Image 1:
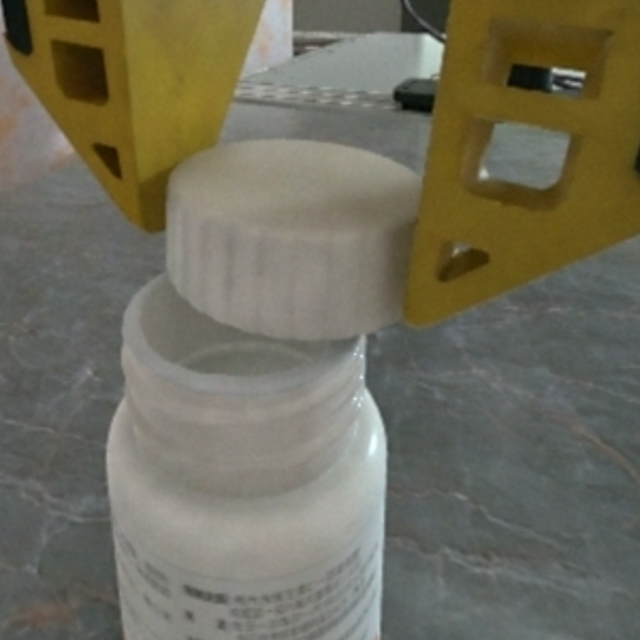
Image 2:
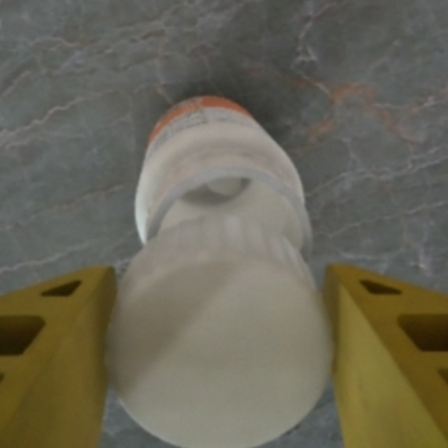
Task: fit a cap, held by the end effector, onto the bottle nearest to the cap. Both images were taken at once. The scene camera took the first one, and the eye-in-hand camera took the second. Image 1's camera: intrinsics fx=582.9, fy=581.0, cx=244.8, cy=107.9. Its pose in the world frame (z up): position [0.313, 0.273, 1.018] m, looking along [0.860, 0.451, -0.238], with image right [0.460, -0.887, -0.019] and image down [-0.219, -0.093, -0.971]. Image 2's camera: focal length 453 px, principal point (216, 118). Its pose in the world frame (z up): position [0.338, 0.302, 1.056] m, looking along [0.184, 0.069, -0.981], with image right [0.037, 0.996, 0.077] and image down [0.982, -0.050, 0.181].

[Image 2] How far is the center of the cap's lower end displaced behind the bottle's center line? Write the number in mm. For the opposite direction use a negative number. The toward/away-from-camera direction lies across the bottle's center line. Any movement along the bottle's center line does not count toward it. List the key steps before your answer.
Image 2: leading end at (217, 307), bottle at (231, 247)
Image 1: leading end at (293, 260), bottle at (242, 306)
Let g be the gap along the axis, d the offset away from image 2's camera, and s the offset to the right in image 2
s ≈ -5.0 mm
In image 2 it looks 11.1 mm out along the axis: 0.46 g + 0.89 d + 0.05 s = 11.1
In image 1 it looks 7.0 mm out along the axis: 0.84 g + 0.5 d + 0.19 s = 7.0
Solving: g = 2.7 mm, d = 11.4 mm
=> 11.4

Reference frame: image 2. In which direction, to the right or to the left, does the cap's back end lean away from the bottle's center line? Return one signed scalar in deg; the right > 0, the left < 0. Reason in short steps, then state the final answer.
Leading end at (217, 307)
10 mm back along its center line: (219, 339)
If it were straight, that would be at (222, 339)
The difference has a component of 2.8 px to the left
At about 5.34 px/mm, that's 2.8 / 5.34 = 0.5 mm
Its back end leans asin(0.5 / 10) = 3° that way, so its leading end points to the right
=> -3

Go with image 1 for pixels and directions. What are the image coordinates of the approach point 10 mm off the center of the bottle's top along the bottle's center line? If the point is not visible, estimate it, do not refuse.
(240, 246)

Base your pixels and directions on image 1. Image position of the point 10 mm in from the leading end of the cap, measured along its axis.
(296, 205)

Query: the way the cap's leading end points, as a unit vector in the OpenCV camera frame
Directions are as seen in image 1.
[-0.03, 0.97, 0.26]

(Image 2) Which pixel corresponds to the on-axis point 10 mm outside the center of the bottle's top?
(236, 272)

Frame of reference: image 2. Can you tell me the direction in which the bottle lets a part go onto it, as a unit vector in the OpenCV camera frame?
[-0.08, -0.18, 0.98]

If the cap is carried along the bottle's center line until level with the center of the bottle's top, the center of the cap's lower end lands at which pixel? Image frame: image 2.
(216, 300)

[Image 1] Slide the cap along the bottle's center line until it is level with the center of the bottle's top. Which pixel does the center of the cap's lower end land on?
(293, 275)

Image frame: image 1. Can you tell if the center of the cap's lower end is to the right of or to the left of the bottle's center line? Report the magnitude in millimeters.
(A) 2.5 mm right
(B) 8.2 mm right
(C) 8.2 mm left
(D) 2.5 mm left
B

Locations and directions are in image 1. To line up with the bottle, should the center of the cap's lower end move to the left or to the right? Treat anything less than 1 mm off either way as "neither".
left
